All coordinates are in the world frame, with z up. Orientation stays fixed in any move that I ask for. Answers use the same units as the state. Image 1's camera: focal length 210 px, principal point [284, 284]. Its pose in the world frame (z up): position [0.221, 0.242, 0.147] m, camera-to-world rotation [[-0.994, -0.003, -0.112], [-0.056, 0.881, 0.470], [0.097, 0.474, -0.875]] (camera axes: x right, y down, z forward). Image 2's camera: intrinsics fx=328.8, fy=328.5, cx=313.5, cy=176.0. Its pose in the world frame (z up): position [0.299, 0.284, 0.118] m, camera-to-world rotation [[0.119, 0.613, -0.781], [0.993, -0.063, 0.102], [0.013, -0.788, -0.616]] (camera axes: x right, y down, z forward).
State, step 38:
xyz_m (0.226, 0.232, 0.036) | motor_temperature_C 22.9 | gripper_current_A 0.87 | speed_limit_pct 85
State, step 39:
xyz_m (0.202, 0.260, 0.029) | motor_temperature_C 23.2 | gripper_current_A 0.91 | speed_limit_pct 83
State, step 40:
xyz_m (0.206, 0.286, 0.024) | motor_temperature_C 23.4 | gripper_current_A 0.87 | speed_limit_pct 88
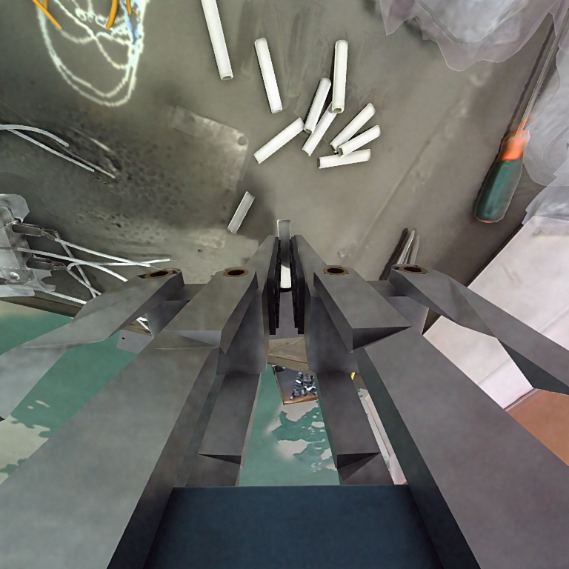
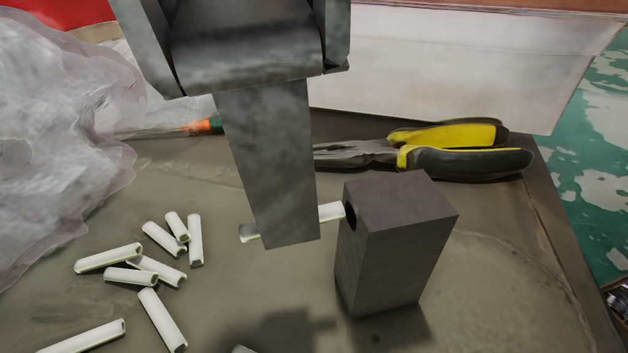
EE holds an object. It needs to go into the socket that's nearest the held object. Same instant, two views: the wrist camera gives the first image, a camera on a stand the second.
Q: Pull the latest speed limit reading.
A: 88%
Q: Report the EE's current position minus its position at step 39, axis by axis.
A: (0.004, 0.026, -0.005)
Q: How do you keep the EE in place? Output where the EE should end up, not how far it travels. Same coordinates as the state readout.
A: (0.206, 0.286, 0.024)
